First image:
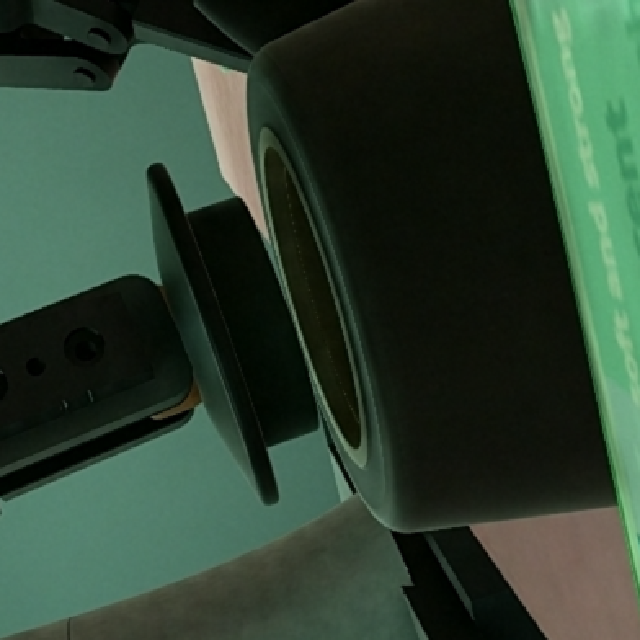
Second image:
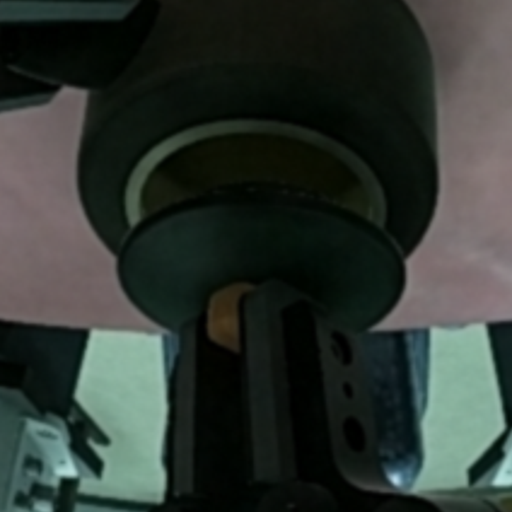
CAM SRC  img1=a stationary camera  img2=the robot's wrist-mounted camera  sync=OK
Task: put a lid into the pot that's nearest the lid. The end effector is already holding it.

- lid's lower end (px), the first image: (278, 313)
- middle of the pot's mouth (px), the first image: (310, 299)
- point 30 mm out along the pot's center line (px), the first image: (142, 348)
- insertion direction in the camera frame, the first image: [0.96, -0.28, 0.07]
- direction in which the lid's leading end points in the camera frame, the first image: [0.94, -0.33, 0.05]
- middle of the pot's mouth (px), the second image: (254, 221)
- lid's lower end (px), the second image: (262, 242)
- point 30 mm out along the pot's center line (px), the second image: (246, 335)
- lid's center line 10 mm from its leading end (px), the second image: (260, 280)
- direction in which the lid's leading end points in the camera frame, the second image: [0.04, -0.65, 0.75]
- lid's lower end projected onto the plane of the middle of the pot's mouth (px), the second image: (264, 221)
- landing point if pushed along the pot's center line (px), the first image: (313, 303)

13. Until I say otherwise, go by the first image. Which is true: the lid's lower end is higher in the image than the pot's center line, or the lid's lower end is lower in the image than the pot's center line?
lower

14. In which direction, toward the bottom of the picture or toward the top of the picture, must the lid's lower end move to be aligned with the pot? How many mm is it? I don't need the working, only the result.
up, 1 mm

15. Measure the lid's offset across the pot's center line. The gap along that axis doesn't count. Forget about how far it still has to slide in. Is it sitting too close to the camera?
Yes

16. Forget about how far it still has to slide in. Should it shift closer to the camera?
No

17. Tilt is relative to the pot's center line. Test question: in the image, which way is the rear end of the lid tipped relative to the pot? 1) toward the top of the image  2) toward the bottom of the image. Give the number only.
2

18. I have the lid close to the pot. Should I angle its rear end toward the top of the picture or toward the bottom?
Top

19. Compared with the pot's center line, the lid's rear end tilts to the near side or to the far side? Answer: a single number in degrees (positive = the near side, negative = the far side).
-1

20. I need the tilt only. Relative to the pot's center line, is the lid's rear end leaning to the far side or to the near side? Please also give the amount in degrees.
far side, 1 degree
